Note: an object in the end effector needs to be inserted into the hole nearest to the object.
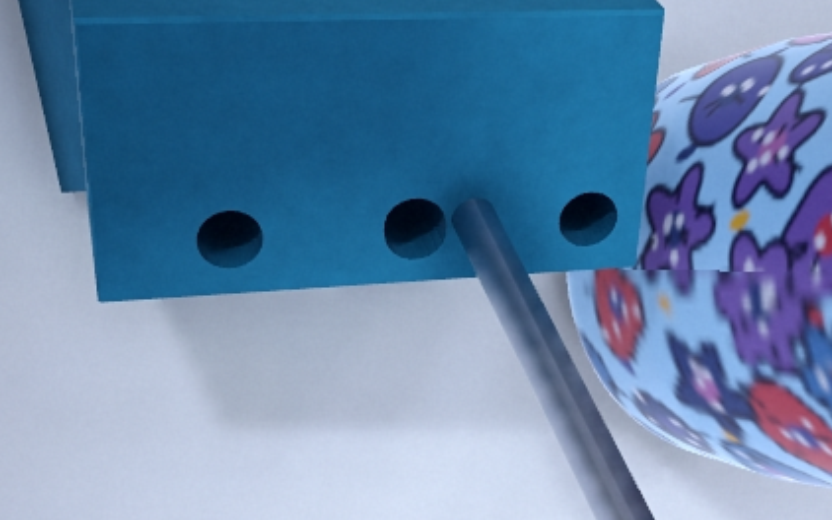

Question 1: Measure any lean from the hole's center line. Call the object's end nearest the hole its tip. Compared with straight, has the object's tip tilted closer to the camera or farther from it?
Closer to the camera.
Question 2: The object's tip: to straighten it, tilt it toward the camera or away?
Away, by 9°.
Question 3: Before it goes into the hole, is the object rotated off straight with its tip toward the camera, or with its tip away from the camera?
It's rotated with its tip toward the camera.
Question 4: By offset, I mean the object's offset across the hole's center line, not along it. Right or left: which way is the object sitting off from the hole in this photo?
right
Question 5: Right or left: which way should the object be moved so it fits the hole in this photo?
left
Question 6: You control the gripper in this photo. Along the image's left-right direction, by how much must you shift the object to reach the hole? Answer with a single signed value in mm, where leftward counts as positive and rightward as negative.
+7.8 mm
